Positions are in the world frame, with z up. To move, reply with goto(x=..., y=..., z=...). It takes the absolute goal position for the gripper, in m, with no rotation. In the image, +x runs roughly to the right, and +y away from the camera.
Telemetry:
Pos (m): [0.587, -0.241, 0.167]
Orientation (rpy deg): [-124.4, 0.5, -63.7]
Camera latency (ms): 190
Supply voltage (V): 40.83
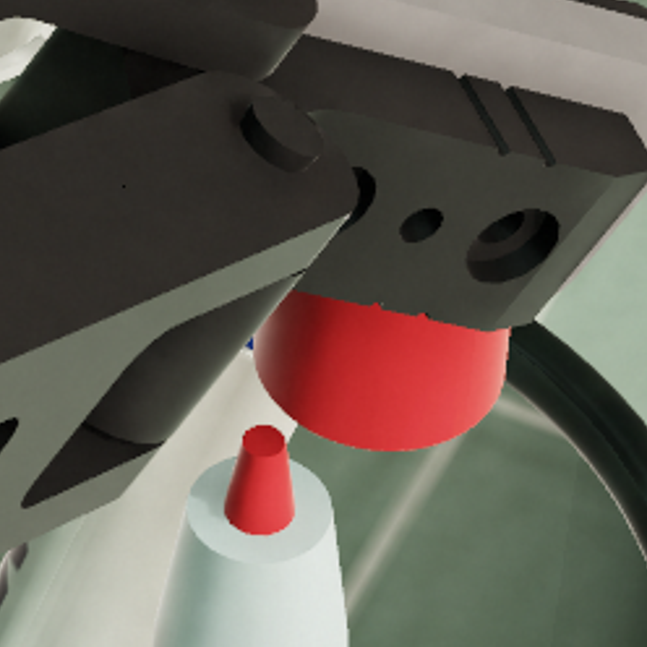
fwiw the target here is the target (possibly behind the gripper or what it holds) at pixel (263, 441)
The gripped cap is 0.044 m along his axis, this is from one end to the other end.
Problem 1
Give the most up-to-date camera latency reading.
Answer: 190 ms
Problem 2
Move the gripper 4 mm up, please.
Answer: goto(x=0.587, y=-0.241, z=0.171)
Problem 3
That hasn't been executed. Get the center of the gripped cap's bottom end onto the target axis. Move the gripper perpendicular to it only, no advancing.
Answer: goto(x=0.580, y=-0.245, z=0.167)
